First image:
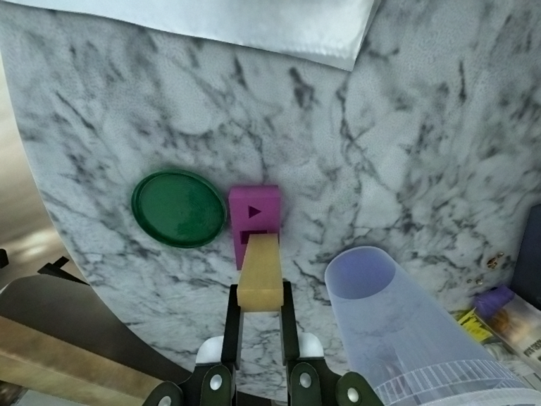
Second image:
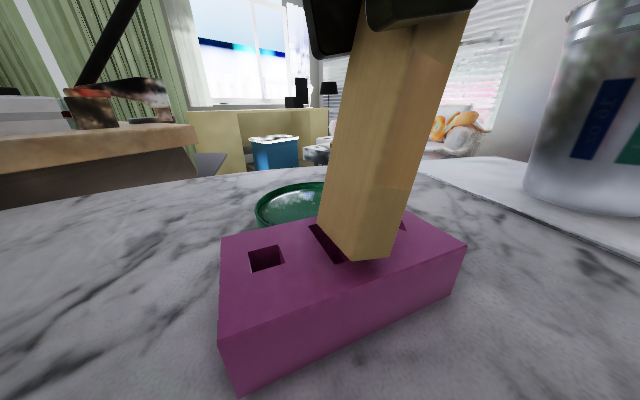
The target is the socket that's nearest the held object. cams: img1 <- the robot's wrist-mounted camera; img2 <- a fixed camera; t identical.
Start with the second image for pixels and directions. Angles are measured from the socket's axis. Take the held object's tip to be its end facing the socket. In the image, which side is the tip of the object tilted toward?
Left
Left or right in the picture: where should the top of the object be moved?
Left
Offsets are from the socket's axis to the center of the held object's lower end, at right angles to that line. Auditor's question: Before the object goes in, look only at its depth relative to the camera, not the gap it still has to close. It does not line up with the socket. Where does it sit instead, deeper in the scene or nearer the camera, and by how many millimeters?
Nearer the camera, 8 mm
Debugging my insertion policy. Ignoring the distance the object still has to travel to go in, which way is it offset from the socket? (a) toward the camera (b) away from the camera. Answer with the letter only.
a
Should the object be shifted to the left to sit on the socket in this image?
Yes
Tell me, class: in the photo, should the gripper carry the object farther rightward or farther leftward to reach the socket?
It should carry it farther leftward.
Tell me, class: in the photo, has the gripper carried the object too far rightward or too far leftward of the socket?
It has carried it too far rightward.
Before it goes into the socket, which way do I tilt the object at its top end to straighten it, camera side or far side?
Camera side
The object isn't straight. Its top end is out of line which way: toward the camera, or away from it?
away
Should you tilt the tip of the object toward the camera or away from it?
away
